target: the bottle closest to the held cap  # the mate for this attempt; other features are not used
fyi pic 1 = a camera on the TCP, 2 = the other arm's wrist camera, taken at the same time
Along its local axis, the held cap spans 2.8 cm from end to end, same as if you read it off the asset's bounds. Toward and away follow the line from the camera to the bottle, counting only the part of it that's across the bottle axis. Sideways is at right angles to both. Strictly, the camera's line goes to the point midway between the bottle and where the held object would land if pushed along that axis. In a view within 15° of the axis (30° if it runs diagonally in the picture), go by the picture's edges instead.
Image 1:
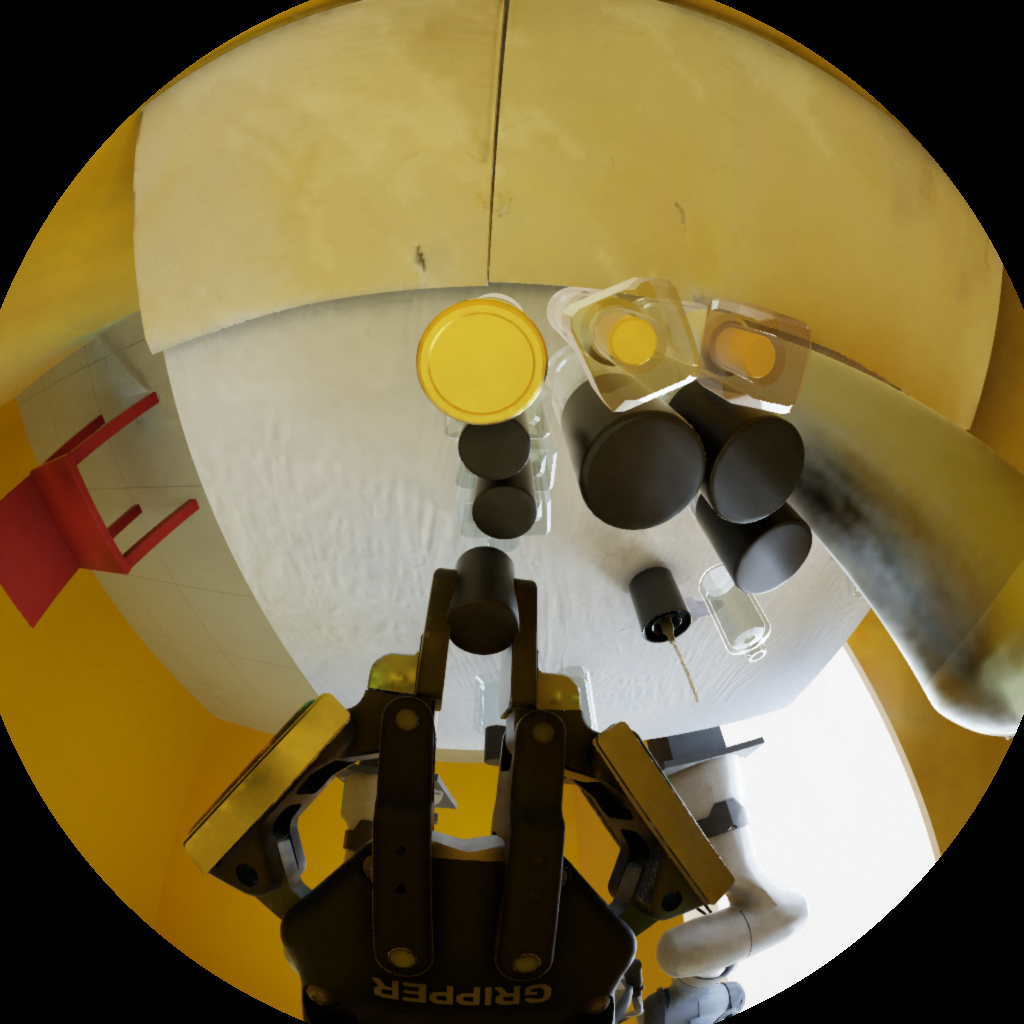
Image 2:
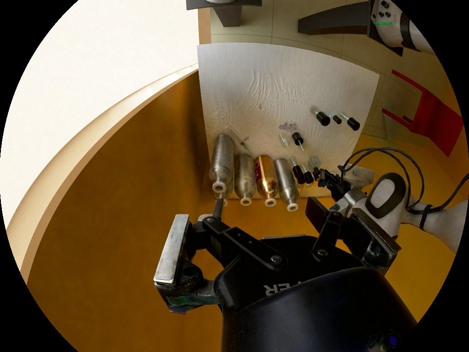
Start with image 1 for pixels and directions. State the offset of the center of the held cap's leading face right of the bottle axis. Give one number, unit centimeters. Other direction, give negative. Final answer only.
-0.60
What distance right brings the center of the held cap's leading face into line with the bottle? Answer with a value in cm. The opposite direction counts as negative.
0.60
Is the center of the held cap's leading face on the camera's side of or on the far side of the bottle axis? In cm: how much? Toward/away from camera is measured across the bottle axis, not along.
0.08 cm to the camera's side
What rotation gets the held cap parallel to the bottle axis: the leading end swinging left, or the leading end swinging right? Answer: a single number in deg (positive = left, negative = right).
-1
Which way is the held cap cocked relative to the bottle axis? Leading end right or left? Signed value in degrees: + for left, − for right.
1
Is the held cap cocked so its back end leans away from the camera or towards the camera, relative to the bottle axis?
towards
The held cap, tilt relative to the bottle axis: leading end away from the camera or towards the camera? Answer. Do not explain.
away
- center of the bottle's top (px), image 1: (503, 539)
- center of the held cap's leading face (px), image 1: (484, 572)
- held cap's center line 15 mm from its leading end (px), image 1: (483, 601)
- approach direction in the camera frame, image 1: [-0.01, -0.56, 0.83]
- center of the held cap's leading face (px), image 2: (321, 170)
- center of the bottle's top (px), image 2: (318, 166)
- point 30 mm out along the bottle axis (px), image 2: (321, 172)
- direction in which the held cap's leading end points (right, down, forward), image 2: [0.03, -0.81, 0.59]
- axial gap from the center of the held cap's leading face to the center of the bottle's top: 1.84 cm
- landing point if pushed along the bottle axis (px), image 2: (319, 166)
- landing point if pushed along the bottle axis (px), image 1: (487, 536)
